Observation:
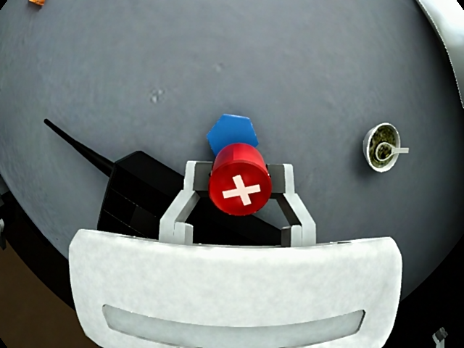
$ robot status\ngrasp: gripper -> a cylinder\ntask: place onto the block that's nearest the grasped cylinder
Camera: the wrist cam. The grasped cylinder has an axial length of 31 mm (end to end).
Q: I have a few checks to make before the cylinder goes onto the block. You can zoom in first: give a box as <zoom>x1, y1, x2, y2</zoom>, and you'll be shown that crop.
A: <zoom>150, 70, 320, 240</zoom>
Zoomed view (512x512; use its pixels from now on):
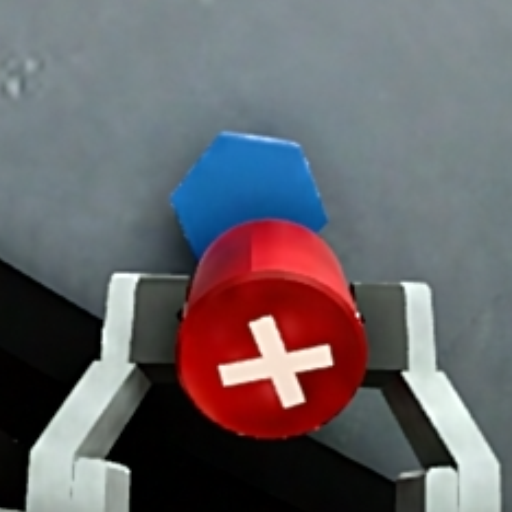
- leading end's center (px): (268, 291)
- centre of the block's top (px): (249, 209)
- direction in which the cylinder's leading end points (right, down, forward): [0.02, -0.40, 0.91]
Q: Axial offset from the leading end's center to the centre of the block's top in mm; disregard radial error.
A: Unclear from nearly end-on: roughly 0 to 5 mm. A side view would settle it.
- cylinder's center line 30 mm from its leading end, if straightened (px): (275, 345)
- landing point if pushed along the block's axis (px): (268, 287)
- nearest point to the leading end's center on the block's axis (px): (249, 211)
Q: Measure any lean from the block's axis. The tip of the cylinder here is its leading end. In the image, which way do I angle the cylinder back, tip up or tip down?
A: Tip down
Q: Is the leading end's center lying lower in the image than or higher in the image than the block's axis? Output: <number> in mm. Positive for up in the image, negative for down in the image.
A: -17
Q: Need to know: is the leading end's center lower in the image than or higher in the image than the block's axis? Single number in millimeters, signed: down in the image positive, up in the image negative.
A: 17
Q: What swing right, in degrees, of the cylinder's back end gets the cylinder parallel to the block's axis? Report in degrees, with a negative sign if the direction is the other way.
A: 1
